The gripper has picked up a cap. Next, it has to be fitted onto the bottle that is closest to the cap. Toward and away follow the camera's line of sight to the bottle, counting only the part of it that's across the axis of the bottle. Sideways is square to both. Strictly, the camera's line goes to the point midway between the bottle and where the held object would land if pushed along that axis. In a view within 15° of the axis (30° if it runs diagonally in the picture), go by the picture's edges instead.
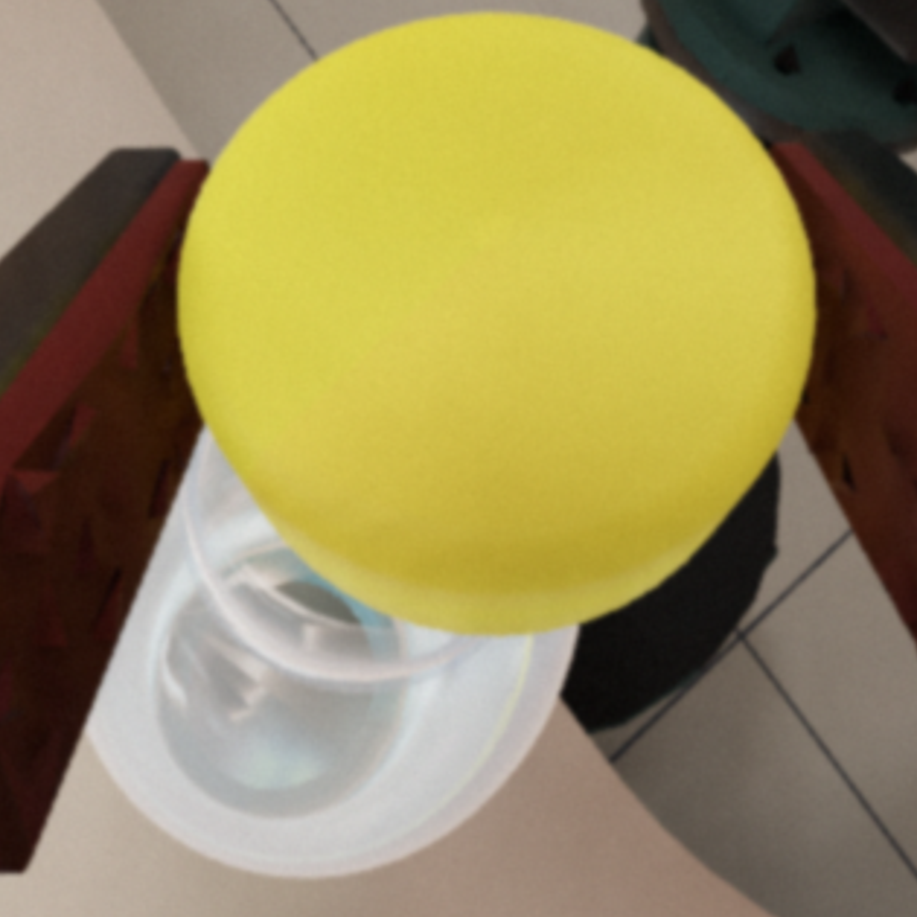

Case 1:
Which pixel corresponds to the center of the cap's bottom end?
(491, 344)

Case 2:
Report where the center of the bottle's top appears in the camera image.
(393, 430)

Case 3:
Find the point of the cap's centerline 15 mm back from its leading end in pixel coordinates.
(495, 252)

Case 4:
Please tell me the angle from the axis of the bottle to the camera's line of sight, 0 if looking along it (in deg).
19°

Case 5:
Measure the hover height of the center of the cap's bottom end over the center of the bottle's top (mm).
16.8 mm

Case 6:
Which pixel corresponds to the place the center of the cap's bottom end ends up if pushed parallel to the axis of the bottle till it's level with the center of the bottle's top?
(449, 416)

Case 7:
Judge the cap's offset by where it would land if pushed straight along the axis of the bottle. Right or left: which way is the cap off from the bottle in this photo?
It's off to the right.

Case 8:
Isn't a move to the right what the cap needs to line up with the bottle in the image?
No

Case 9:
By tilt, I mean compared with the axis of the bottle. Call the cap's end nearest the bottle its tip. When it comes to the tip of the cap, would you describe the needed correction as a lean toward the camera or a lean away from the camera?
Toward

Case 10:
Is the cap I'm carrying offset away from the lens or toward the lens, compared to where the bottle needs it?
It's offset away from the lens.

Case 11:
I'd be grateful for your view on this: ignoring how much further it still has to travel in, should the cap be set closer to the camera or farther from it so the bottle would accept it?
closer

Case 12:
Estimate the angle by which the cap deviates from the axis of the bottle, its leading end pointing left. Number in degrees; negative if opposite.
-11

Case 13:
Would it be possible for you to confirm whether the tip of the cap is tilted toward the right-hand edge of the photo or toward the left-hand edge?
It is tilted toward the right-hand edge.

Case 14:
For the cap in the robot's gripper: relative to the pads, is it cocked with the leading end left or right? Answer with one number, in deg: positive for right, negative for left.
-1
